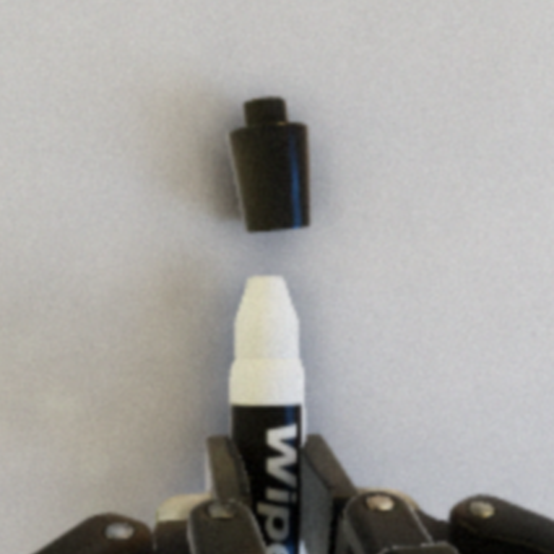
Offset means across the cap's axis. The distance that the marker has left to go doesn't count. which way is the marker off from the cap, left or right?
left
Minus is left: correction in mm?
4.0 mm
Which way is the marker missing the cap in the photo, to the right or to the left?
It's missing it to the left.
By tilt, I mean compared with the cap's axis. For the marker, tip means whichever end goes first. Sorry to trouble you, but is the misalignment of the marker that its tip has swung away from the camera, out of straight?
Yes
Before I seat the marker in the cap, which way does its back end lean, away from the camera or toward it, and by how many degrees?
Toward the camera, by 10 degrees.
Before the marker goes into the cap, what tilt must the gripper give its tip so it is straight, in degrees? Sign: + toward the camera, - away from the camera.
+10°
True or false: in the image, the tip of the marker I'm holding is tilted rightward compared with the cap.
True
